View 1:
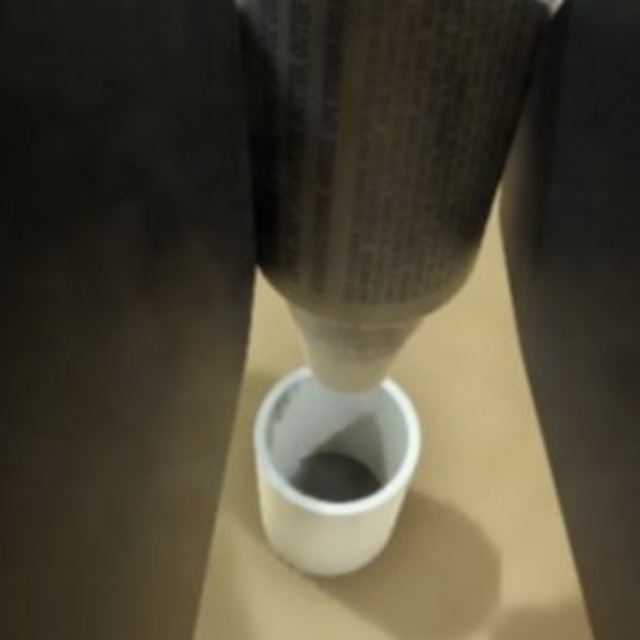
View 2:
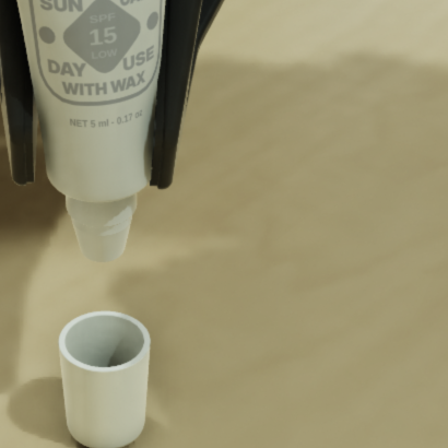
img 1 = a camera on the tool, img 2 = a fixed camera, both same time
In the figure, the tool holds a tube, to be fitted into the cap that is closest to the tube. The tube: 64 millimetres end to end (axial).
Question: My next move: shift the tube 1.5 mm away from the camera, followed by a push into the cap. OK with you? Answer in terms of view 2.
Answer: Not yet. That move goes the wrong way. Swing the tube's top 5° away from the camera, pivoting on its leading end. Move the tube 1.5 mm towards the camera. Then slide it straight in.
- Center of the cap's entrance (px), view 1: [337, 434]
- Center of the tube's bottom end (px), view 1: [349, 360]
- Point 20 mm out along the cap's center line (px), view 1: [353, 325]
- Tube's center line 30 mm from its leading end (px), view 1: [386, 84]
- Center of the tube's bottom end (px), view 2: [102, 250]
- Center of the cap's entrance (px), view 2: [104, 340]
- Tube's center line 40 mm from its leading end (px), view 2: [94, 19]
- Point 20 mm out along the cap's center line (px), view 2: [101, 241]
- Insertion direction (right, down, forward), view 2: [0.03, 0.78, 0.62]
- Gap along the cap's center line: 17.2 mm
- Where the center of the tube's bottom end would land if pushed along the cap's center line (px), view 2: [105, 334]
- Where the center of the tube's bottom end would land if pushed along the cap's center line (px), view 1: [335, 450]
